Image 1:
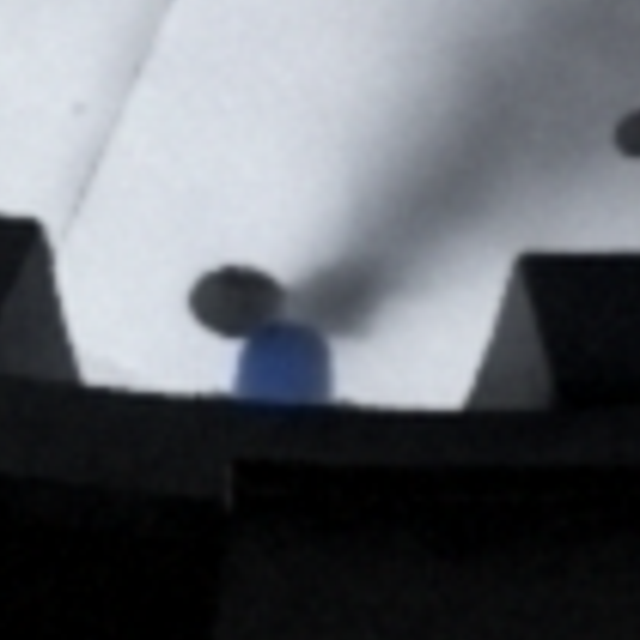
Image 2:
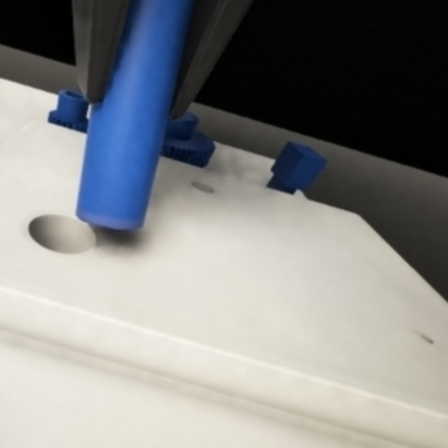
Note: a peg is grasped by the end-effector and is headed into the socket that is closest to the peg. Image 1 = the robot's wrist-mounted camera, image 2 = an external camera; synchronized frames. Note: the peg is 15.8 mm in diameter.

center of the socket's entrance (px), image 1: (239, 304)
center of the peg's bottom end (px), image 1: (285, 363)
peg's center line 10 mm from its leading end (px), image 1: (283, 387)
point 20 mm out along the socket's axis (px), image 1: (227, 384)
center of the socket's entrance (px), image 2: (62, 232)
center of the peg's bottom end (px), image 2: (109, 221)
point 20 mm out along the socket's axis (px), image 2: (80, 153)
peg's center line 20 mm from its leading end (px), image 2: (126, 126)
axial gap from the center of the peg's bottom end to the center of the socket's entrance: 8 mm
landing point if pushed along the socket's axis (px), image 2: (100, 248)
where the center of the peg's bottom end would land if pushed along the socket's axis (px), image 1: (287, 333)
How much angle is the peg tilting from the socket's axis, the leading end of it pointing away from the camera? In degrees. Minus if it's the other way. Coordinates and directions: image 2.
-19
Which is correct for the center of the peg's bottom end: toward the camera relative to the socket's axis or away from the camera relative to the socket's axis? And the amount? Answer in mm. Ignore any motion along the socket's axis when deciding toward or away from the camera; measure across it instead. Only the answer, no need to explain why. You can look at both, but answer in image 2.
toward, 3 mm
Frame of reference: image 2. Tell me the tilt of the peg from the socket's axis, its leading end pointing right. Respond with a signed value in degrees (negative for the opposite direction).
6
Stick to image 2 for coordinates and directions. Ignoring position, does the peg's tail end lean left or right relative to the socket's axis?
left
